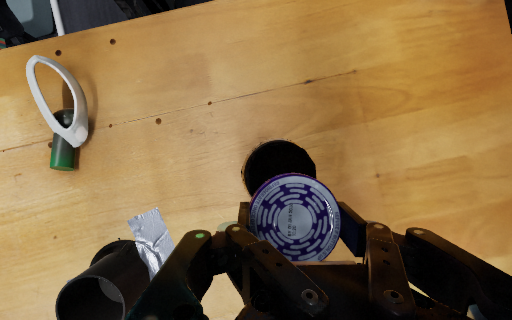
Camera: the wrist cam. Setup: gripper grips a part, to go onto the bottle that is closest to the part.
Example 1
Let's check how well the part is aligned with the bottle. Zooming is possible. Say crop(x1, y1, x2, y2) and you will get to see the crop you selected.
crop(140, 50, 410, 320)
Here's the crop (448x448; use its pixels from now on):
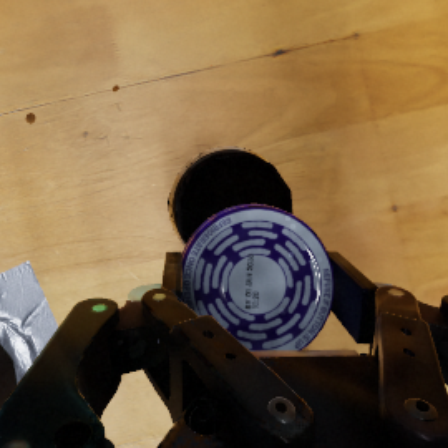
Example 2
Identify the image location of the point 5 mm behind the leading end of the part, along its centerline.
(255, 282)
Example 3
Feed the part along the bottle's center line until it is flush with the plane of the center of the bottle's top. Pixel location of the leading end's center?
(245, 267)
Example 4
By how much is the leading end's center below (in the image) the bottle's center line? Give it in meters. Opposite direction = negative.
+0.0284
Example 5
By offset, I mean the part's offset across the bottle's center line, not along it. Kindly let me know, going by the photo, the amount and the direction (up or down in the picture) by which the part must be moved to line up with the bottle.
Up, 28.4 mm
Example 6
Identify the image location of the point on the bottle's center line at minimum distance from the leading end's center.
(240, 215)
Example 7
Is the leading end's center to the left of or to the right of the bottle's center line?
Right
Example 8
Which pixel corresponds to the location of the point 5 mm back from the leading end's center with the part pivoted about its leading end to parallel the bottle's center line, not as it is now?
(255, 283)
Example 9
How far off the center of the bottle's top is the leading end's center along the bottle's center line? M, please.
Hard to tell when looking along the axis: probably 0.0180 to 0.0370 m. A side view would help.
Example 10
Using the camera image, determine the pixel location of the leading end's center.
(253, 280)
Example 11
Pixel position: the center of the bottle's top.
(234, 211)
